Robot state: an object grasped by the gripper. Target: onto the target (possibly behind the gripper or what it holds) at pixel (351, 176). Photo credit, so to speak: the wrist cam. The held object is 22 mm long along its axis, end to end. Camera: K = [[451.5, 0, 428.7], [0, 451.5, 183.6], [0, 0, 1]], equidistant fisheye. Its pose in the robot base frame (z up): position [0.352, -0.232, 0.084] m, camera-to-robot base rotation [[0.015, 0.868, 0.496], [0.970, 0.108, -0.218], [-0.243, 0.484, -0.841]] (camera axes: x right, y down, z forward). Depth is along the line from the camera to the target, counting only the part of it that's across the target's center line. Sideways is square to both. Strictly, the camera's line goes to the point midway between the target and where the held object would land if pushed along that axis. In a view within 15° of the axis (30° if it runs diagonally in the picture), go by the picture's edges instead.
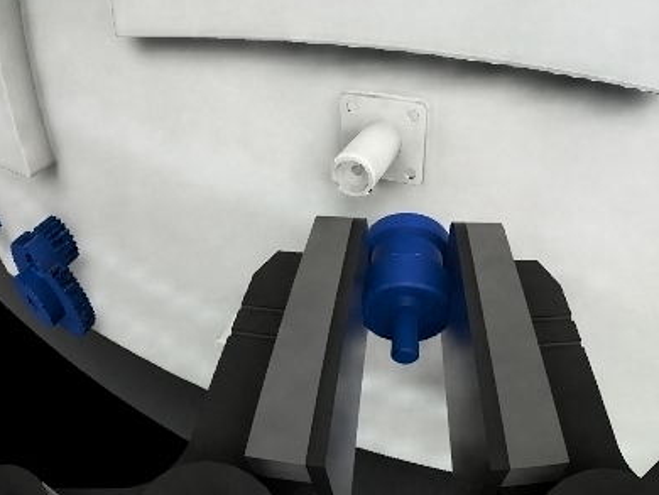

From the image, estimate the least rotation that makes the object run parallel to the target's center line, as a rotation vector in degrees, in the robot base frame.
[15, -4, 0]
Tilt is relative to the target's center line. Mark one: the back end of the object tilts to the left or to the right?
right
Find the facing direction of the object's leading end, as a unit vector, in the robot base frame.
[-0.07, -0.26, -0.96]
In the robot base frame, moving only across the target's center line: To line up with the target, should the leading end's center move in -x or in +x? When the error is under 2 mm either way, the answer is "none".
-x
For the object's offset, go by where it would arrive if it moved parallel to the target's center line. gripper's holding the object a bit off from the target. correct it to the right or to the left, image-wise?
to the left
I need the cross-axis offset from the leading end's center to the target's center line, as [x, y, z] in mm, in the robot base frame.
[-8.1, -11.3, 0.0]
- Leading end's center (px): [407, 245]
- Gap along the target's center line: 6.1 mm
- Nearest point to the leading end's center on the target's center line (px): [337, 194]
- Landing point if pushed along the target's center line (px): [417, 224]
